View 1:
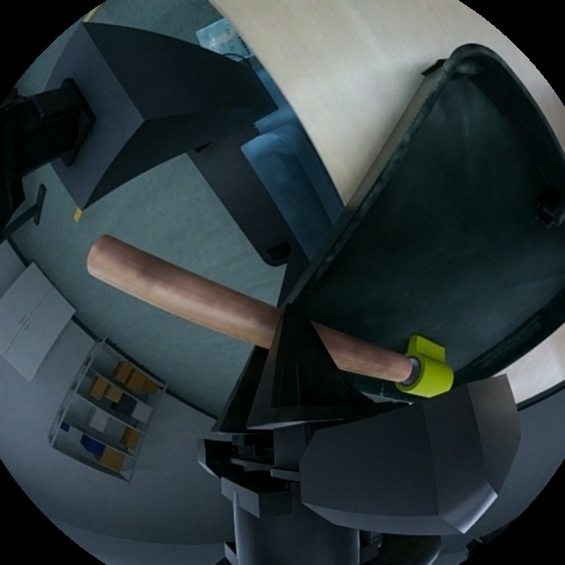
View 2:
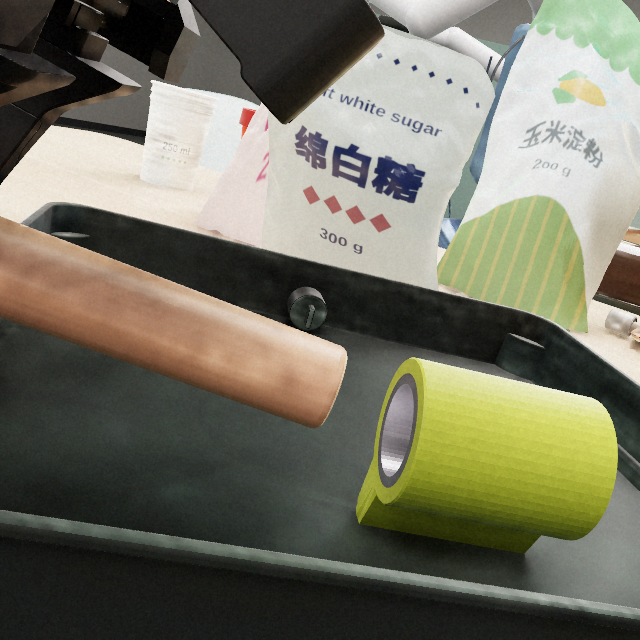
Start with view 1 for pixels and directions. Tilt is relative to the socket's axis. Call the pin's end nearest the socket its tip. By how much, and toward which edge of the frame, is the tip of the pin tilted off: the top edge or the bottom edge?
2° toward the top edge
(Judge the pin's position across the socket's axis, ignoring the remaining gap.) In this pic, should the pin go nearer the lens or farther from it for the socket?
Farther
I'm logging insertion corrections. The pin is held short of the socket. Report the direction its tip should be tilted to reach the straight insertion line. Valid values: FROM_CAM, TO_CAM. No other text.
TO_CAM
